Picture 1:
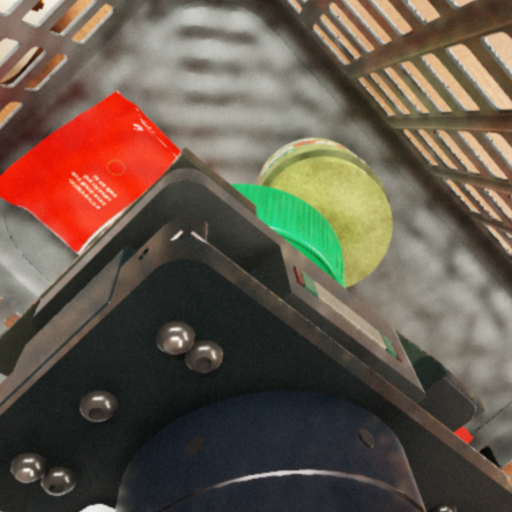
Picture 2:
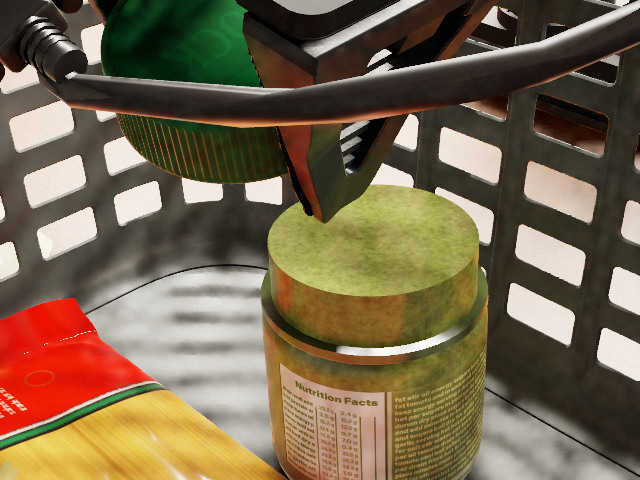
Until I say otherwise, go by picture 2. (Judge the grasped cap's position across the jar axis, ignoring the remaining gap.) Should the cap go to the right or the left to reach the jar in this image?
The right
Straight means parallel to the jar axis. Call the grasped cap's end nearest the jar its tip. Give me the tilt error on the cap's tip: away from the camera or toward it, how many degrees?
Away from the camera, 21°
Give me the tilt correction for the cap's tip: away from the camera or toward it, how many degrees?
Toward the camera, 21°
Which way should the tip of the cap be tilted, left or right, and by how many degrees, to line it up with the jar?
Left, 3 degrees
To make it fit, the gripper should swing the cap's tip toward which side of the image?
Left
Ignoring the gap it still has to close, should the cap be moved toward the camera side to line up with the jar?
Yes
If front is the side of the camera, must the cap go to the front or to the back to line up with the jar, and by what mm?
To the front, 1.0 mm.
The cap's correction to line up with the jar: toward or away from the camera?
Toward
